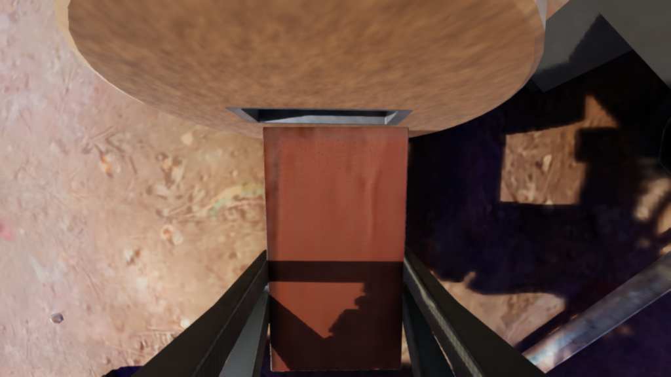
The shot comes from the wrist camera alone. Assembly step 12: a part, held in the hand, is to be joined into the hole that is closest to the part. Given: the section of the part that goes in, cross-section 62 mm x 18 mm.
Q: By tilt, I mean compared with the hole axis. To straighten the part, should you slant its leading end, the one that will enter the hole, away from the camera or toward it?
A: away
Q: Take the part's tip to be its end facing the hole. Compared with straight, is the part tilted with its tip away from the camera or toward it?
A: It's tilted with its tip toward the camera.
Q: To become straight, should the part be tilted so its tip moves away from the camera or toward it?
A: It should be tilted so its tip moves away from the camera.
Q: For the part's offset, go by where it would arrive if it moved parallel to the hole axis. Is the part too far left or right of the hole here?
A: right
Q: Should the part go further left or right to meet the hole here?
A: left
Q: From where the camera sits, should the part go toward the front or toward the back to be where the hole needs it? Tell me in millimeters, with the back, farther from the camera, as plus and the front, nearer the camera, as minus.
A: -3.9 mm
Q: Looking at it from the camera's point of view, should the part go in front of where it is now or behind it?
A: front
